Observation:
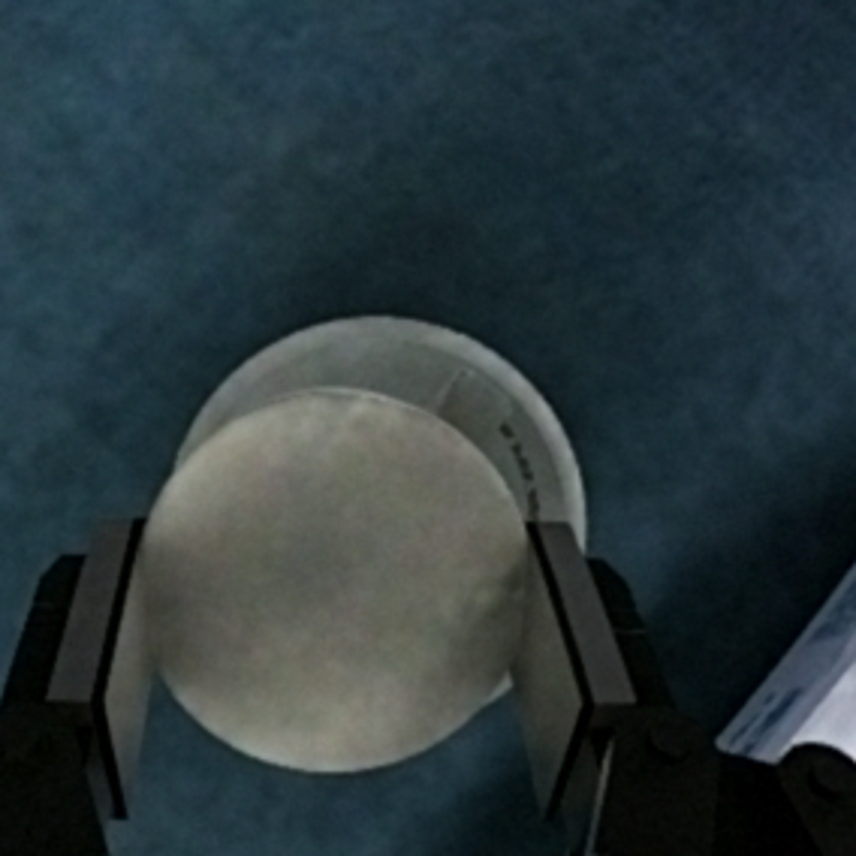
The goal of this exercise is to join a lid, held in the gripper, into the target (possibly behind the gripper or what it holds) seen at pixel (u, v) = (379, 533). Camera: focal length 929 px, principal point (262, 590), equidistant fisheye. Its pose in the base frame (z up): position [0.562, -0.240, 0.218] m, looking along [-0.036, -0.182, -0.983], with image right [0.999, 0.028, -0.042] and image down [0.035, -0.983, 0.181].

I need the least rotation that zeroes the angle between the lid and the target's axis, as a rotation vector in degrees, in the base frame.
[-7, -1, 0]

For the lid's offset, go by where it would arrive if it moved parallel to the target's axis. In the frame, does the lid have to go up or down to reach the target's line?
It has to go up in the frame.

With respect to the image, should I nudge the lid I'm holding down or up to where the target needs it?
up

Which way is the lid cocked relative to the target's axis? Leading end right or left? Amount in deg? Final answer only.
1 degree left

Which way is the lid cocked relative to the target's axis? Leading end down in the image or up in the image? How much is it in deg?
7 degrees up

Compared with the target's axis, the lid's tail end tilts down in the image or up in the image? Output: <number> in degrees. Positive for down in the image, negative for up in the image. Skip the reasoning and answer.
7

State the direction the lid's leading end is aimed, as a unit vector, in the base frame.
[-0.02, 0.11, -0.99]

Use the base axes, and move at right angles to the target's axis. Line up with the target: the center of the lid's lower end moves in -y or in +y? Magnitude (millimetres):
2.4 mm +y

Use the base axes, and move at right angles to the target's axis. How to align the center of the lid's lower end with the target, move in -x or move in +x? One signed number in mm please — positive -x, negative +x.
-8.8

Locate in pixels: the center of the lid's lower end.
(330, 558)

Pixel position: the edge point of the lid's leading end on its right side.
(499, 559)

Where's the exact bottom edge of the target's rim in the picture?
(374, 723)

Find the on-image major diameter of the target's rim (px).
390

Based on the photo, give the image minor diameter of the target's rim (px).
384

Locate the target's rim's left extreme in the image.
(180, 532)

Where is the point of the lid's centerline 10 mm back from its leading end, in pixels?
(333, 576)

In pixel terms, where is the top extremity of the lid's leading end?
(332, 385)

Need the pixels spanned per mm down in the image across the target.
5.8

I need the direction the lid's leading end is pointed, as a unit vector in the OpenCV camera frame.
[0.03, -0.29, 0.96]

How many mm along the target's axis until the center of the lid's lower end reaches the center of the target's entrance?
Unclear when looking along the axis: roughly 1 to 18 mm. A side view would settle it.

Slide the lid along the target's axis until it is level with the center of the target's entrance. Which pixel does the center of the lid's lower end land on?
(327, 545)
